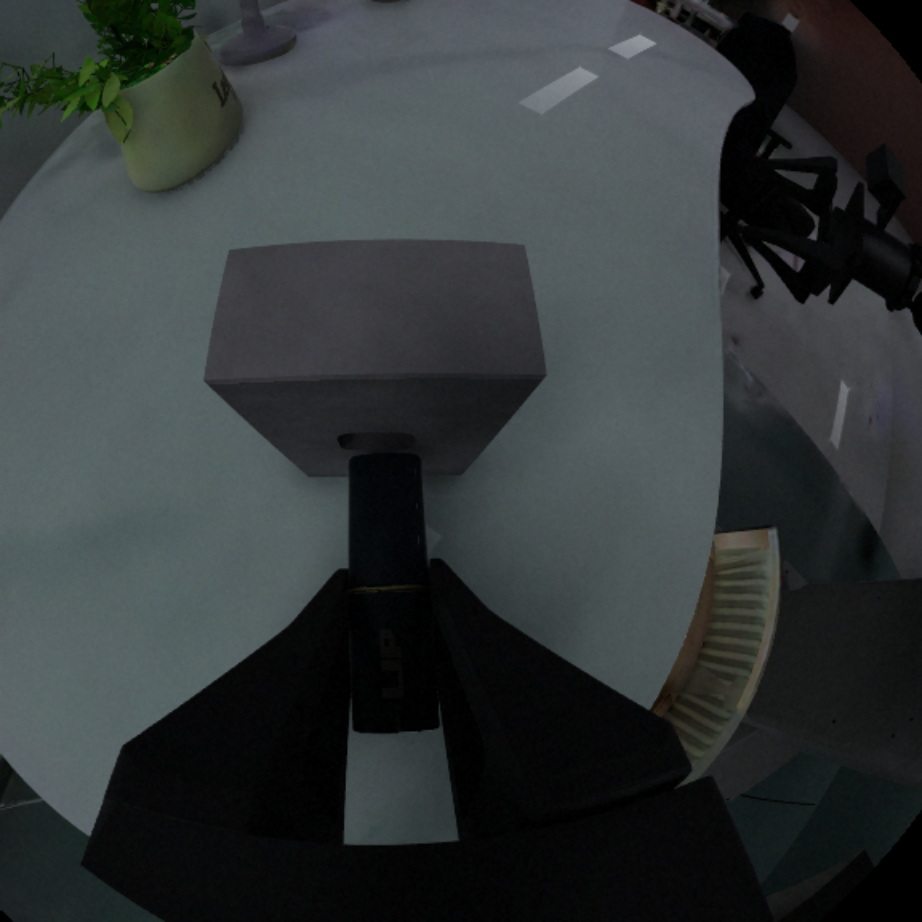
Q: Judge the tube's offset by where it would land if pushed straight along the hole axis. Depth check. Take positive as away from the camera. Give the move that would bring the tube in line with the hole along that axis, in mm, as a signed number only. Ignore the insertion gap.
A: -5
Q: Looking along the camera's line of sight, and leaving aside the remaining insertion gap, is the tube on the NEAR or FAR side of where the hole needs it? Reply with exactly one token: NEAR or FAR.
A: FAR
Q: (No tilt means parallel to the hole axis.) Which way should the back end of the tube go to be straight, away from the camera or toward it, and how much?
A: Away from the camera, 15 degrees.
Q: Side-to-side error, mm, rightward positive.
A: 2 mm
